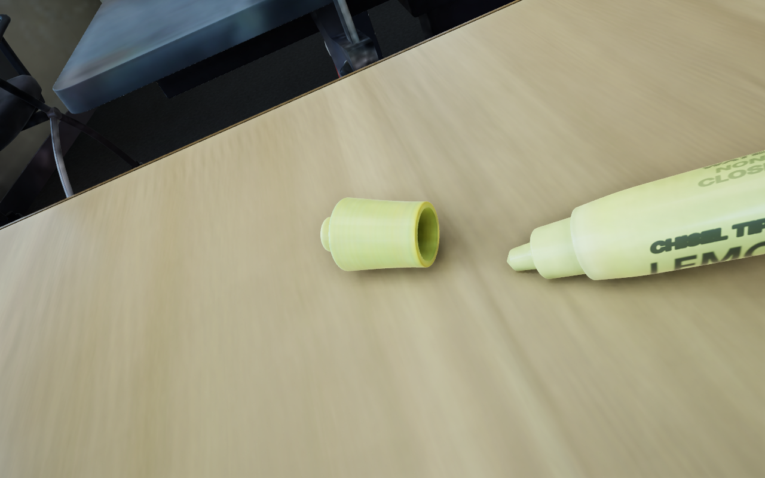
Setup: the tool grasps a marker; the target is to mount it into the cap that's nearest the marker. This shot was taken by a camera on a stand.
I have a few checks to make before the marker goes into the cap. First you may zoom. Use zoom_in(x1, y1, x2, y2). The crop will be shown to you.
zoom_in(380, 170, 680, 470)
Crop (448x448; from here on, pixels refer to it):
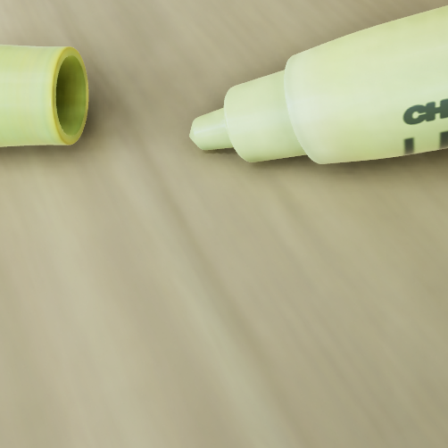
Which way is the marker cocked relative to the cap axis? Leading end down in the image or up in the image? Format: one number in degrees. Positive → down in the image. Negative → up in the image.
+13
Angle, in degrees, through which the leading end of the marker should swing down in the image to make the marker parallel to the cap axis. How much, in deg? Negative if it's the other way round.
-13
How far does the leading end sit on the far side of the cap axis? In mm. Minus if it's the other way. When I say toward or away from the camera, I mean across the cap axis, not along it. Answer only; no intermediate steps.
+6.0
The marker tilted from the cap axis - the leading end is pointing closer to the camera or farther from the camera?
farther
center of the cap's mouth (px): (71, 95)
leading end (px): (189, 136)
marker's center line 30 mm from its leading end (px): (387, 90)
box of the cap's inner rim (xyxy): [56, 55, 85, 136]
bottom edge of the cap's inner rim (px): (71, 136)
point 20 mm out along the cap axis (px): (196, 95)
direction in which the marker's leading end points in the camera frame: [-0.75, 0.23, 0.62]
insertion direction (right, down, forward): [-0.90, 0.00, 0.45]
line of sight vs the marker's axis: 63°
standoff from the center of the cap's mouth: 17.4 mm
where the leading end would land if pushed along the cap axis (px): (84, 134)
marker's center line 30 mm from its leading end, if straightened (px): (401, 141)
